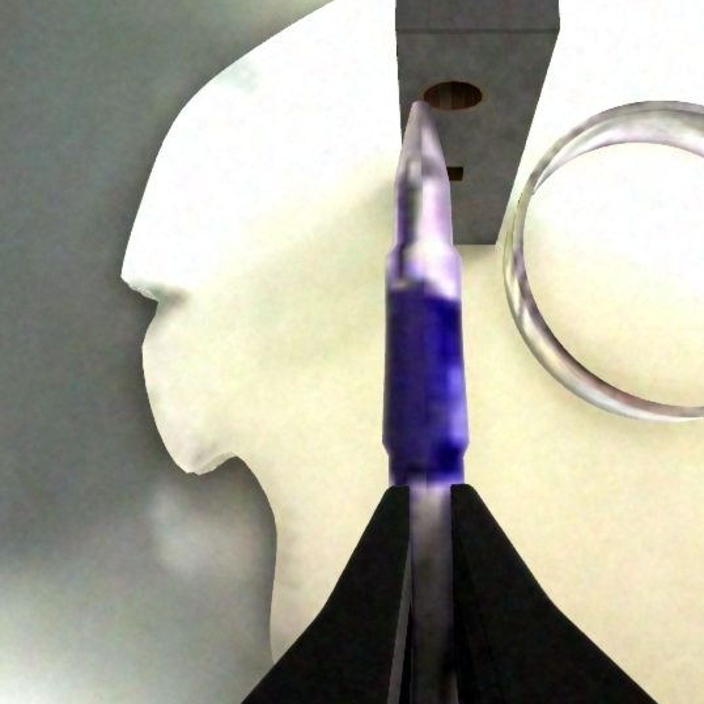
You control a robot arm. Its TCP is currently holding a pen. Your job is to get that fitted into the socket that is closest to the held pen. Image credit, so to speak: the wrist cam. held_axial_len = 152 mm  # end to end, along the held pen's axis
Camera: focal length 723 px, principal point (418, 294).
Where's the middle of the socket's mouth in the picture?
(452, 97)
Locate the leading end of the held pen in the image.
(420, 104)
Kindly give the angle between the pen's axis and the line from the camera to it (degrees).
65 deg
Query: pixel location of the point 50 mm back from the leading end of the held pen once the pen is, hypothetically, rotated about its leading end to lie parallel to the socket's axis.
(422, 409)
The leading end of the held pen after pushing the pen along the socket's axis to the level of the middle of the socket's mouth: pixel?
(420, 85)
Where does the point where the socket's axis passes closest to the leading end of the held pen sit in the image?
(453, 115)
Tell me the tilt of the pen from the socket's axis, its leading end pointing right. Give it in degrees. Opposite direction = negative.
-1
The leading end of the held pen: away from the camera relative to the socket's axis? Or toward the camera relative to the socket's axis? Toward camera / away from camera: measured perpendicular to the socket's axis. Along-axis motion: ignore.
Toward
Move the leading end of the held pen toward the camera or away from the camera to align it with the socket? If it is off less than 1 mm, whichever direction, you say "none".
Away
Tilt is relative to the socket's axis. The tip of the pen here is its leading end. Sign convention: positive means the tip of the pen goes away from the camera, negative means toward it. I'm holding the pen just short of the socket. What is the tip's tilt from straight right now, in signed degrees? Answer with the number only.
-6
